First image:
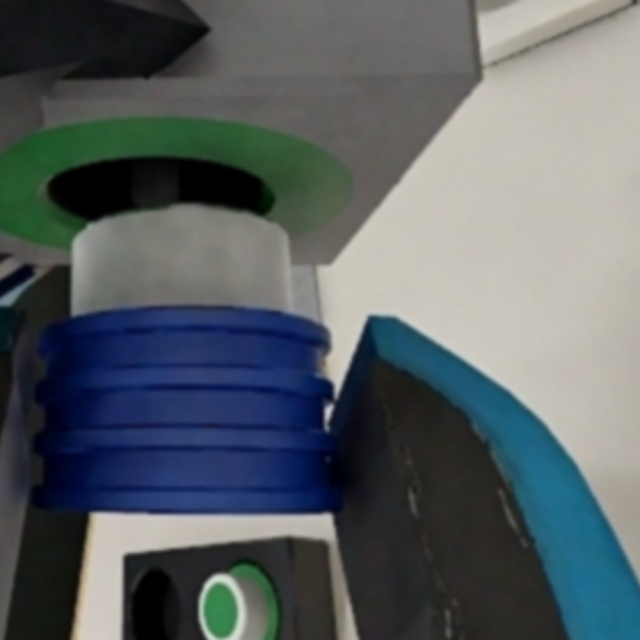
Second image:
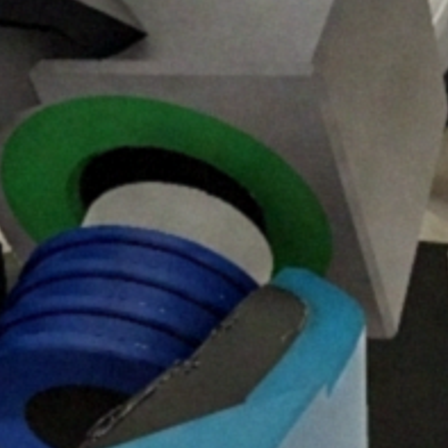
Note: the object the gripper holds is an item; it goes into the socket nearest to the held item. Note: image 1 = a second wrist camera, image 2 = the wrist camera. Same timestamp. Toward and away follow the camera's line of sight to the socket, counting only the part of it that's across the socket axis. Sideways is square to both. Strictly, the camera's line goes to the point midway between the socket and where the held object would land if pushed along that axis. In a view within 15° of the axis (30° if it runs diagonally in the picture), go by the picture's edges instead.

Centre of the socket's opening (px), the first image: (152, 203)
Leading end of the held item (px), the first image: (178, 240)
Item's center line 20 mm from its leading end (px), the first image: (181, 371)
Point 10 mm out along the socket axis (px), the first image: (152, 266)
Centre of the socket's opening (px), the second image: (169, 218)
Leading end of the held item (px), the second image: (181, 243)
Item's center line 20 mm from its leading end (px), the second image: (145, 333)
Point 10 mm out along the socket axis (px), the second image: (151, 260)
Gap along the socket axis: 0.58 cm
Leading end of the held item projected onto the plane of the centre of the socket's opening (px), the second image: (191, 220)
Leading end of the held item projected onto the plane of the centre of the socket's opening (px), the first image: (178, 204)

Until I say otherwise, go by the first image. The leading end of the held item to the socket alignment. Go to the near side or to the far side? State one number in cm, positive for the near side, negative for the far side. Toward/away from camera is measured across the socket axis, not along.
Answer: 0.04

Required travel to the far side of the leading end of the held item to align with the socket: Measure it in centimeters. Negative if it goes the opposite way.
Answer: -0.04

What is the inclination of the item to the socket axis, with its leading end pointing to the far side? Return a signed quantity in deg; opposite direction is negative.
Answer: 0.9

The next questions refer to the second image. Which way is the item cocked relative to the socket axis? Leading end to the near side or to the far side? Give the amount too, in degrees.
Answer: 1.0 degrees to the far side
